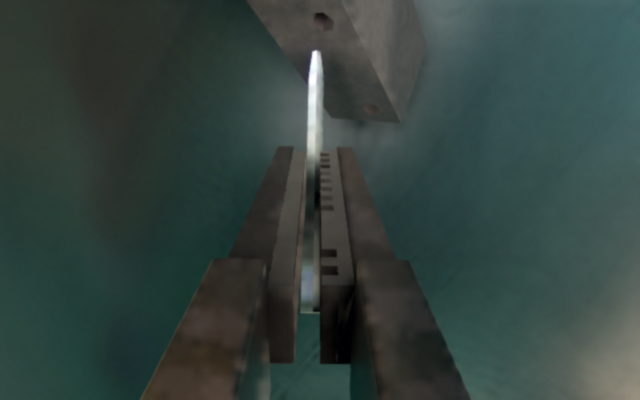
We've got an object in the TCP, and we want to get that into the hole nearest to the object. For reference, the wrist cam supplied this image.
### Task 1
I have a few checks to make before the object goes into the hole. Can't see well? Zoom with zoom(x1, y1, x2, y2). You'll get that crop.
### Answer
zoom(200, 0, 380, 180)
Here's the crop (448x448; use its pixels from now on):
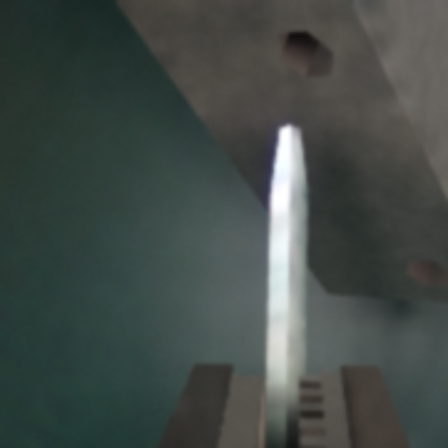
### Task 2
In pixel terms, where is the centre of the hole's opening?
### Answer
[305, 55]
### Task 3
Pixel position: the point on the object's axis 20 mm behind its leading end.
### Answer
[287, 298]
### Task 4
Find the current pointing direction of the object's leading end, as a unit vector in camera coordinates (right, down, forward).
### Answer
[0.01, -0.95, 0.30]
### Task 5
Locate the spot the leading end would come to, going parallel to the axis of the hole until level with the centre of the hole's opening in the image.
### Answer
[319, 60]
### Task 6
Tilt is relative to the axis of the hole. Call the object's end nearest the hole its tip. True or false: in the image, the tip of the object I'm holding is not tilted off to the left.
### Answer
False
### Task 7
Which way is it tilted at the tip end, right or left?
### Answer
left
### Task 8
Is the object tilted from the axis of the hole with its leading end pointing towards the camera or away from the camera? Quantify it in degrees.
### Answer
6 deg away
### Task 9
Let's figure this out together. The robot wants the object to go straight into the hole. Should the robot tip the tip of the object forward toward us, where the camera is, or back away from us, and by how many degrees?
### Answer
Forward toward us, 6 degrees.
